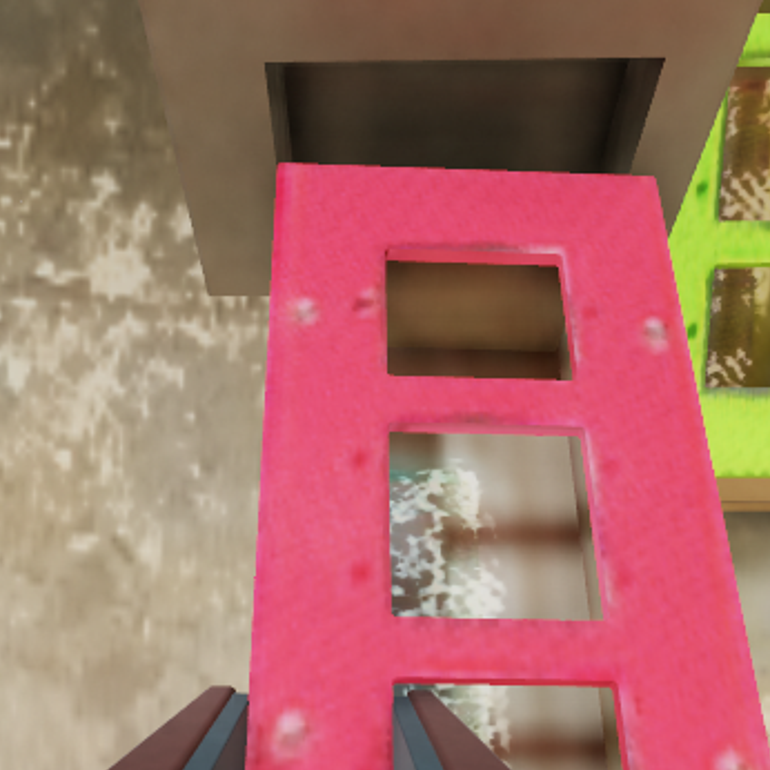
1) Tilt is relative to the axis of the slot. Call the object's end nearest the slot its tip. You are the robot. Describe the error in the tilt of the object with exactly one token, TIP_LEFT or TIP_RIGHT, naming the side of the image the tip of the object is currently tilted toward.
TIP_LEFT
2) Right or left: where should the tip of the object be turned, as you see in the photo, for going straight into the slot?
right
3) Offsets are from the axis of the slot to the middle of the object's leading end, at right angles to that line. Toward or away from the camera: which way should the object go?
Toward the camera
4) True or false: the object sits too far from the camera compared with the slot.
True
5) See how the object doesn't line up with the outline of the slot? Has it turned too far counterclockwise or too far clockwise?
clockwise
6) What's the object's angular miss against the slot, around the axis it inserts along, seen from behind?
3 degrees clockwise
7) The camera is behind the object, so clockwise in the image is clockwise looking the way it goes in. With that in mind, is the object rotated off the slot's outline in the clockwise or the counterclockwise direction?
It's rotated off in the clockwise direction.
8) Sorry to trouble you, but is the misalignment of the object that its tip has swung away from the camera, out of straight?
Yes
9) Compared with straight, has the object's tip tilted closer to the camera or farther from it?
Farther from the camera.
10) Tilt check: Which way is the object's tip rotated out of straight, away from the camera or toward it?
The tip is rotated 2° away from the camera.
